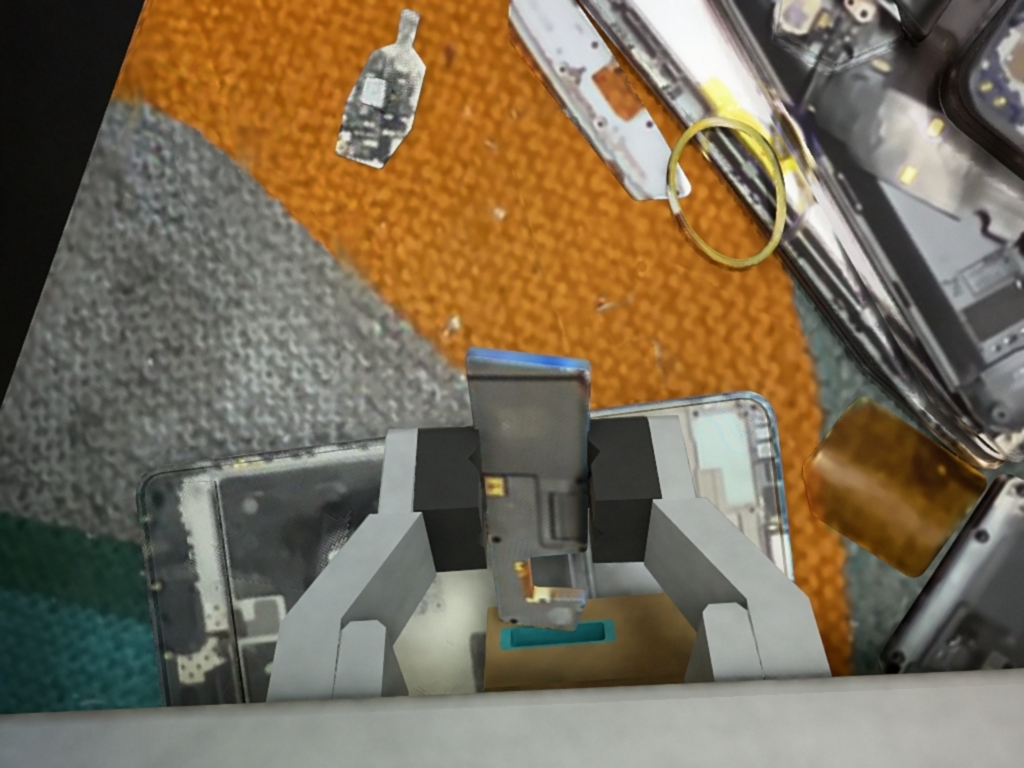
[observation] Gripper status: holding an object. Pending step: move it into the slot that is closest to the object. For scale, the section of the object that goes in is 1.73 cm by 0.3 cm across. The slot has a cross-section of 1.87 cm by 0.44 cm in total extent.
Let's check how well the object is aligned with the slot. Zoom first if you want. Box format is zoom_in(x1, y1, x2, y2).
zoom_in(310, 330, 700, 720)
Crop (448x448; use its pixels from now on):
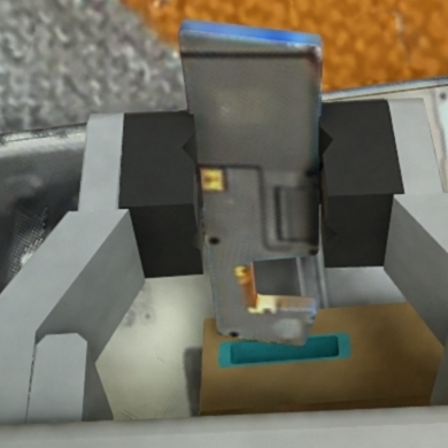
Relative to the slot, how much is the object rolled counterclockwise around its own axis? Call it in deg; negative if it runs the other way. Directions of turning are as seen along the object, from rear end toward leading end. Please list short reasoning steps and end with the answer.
Across its leading end, its midline runs from (222, 335) to (306, 340)
Matched to the slot, that would run from (222, 338) to (306, 337)
So it's rolled about 5° clockwise
=> -5
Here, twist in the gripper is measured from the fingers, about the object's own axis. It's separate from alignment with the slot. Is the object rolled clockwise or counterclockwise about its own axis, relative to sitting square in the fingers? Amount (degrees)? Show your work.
Across its leading end, its midline runs from (222, 335) to (306, 340)
Square in the fingers, that would run from (222, 339) to (306, 336)
So it's rolled about 7° clockwise
=> Clockwise, 7°
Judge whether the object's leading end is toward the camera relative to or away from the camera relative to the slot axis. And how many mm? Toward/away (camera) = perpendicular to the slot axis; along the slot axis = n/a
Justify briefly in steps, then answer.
Leading end at (264, 337), slot at (284, 349)
Gap along the axis ≈ 3.4 mm
Pushed straight in, it lands at (266, 350)
Its miss has a component of 2.0 px away from the camera
Scale that way ≈ 4.71 px/mm
Offset = 2.0 / 4.71 = 0.4 mm
=> Away, 0.4 mm
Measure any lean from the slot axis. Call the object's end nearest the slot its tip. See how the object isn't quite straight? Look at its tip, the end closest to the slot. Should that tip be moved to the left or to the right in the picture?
Right
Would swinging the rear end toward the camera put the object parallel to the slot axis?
No
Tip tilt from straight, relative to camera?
6° away from the camera.
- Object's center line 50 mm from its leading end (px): (258, 123)
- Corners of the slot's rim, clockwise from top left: (230, 343), (337, 335), (339, 356), (230, 364)
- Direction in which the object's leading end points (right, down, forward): [0.04, 0.77, 0.63]
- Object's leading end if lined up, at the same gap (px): (281, 336)
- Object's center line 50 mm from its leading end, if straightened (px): (222, 105)
